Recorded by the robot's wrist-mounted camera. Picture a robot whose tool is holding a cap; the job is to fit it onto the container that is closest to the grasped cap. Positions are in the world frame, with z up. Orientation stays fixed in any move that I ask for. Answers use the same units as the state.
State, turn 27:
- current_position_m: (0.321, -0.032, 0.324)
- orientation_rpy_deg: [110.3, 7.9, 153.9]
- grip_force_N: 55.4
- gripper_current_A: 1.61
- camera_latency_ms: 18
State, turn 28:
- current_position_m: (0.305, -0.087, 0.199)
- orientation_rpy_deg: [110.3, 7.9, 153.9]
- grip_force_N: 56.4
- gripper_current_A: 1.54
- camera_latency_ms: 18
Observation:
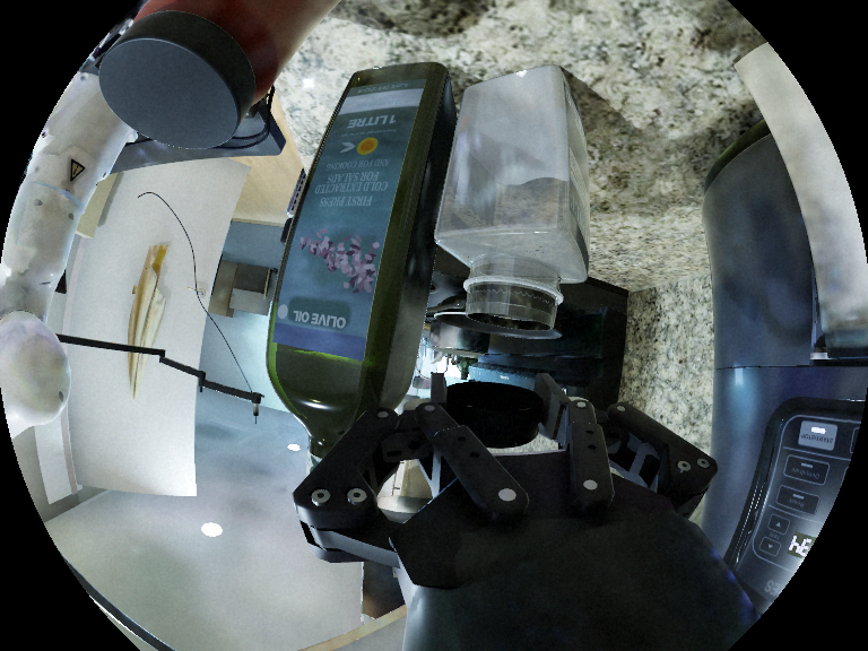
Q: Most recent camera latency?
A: 18 ms
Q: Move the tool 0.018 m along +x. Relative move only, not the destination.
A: (0.018, 0.000, 0.000)
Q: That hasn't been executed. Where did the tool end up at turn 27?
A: (0.321, -0.032, 0.324)
